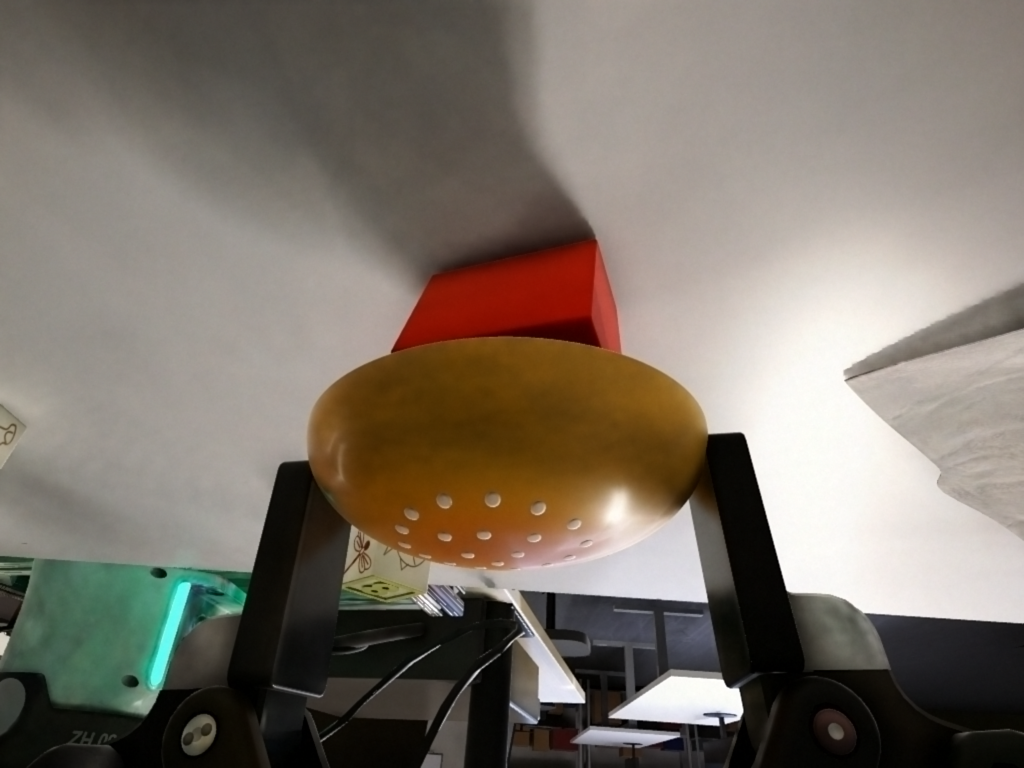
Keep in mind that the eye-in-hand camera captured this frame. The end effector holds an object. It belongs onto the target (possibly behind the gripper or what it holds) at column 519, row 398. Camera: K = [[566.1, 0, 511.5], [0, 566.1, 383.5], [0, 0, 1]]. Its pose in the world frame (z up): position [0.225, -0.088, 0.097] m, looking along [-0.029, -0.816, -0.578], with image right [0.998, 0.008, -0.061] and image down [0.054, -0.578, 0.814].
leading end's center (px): (507, 451)
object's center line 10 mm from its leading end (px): (507, 500)
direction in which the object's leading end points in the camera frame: [0.00, -0.84, 0.54]
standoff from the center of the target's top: 13 mm
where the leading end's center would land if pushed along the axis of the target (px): (511, 396)
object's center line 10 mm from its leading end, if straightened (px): (504, 499)
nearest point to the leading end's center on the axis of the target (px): (516, 453)

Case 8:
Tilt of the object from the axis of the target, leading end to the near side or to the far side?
near side

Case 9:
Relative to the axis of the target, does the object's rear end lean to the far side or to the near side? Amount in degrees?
3° to the far side

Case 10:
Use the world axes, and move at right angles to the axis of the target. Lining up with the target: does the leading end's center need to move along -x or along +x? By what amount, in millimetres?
2 mm +x

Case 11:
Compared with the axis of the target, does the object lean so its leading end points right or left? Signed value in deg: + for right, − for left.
-3

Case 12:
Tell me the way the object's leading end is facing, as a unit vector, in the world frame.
[-0.06, 0.05, -1.00]

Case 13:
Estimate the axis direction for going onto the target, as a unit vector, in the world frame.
[0.00, 0.00, -1.00]
